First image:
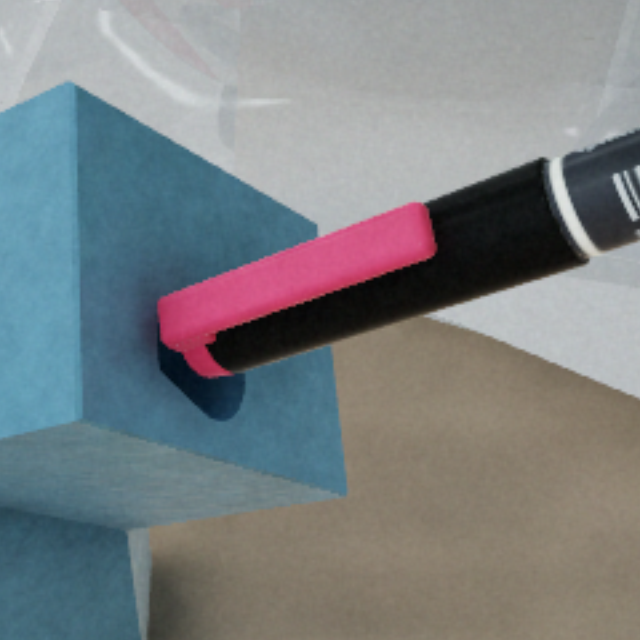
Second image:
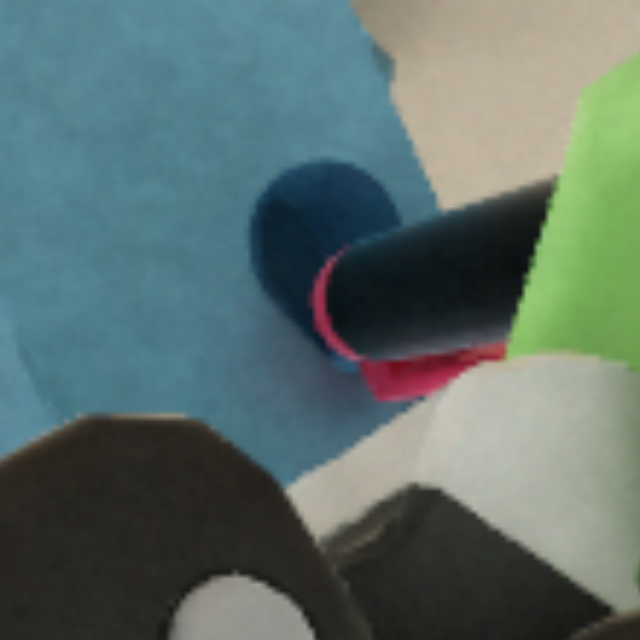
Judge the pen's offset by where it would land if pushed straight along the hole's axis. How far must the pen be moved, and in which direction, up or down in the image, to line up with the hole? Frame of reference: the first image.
2.8 mm down
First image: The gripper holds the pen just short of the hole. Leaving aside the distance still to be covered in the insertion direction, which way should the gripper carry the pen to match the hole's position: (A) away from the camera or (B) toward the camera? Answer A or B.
A
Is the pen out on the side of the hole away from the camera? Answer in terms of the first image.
No
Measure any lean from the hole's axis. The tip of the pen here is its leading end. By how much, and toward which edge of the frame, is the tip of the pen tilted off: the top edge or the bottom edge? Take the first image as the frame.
4° toward the bottom edge
